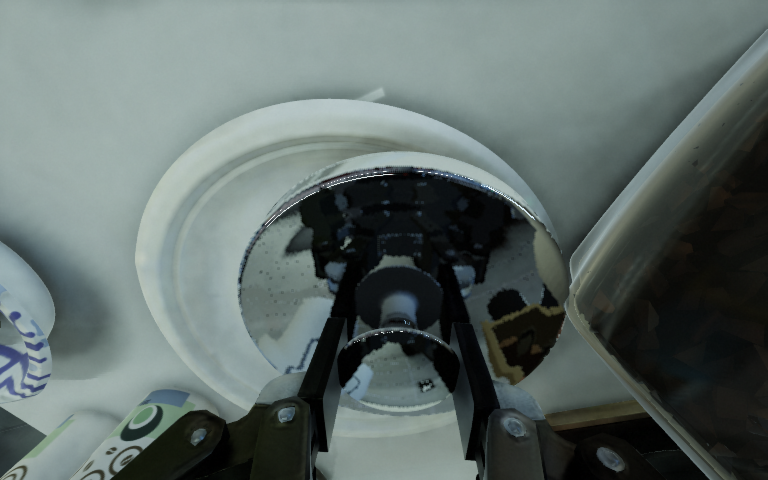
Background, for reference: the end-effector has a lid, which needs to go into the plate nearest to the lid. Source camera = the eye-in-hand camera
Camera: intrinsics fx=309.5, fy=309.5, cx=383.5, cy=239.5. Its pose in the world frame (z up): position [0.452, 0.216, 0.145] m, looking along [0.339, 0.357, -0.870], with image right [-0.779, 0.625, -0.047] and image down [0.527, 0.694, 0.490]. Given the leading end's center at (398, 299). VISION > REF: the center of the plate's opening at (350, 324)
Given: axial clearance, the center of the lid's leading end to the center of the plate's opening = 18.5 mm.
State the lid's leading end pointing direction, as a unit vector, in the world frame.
[-0.02, -0.01, -1.00]

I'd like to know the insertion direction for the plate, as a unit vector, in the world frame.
[0.00, 0.00, -1.00]

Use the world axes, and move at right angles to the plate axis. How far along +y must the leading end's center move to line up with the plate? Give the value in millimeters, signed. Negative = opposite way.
+10.8

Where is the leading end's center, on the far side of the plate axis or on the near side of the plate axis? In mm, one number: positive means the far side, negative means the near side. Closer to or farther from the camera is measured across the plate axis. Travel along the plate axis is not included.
-37.3

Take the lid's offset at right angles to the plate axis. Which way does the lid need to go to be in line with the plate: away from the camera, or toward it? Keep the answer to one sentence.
It needs to go away from the camera.

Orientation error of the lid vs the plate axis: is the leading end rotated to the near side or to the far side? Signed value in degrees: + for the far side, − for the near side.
-1

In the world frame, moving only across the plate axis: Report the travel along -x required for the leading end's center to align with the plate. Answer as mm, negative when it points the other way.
-42.0
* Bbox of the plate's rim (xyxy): [163, 134, 539, 429]
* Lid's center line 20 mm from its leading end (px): (398, 334)
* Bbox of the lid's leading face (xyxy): [251, 152, 554, 390]
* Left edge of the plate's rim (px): (166, 303)
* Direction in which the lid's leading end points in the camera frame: [0.05, -0.51, 0.86]
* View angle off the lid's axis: 41°
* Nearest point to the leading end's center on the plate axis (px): (344, 351)
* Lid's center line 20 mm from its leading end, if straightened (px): (398, 333)
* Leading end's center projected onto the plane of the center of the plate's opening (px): (398, 274)
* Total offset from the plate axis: 43.4 mm
